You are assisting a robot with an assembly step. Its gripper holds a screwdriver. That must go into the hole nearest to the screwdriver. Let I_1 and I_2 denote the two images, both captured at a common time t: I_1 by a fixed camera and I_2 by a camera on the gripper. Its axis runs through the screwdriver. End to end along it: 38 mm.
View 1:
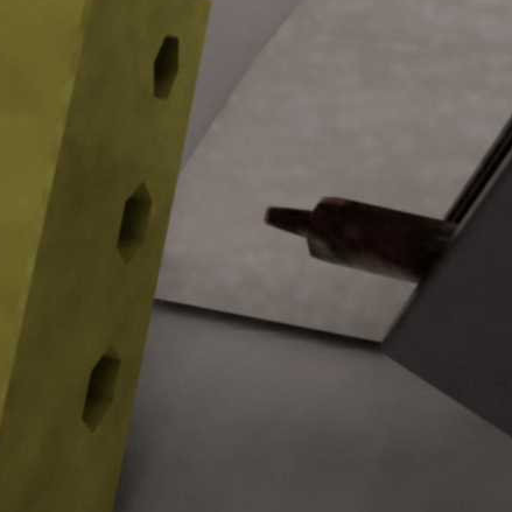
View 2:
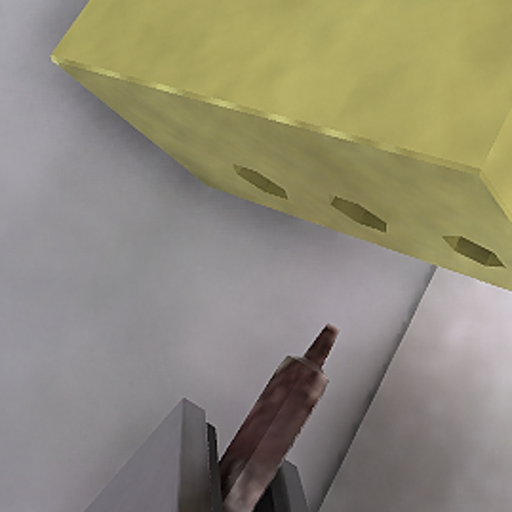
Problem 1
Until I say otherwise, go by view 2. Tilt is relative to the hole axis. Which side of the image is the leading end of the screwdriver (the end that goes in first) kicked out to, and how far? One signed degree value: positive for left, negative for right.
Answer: -4°
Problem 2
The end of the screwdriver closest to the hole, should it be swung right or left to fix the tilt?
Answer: It should be swung left.
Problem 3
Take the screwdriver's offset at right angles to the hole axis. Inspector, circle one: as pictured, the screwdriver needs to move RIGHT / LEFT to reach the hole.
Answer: Left
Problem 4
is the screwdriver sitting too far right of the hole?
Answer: yes
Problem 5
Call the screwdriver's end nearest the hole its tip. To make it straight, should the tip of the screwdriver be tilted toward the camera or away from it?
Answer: The tip should be tilted 2° toward the camera.
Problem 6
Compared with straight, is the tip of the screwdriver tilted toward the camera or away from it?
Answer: The tip is tilted 2° away from the camera.
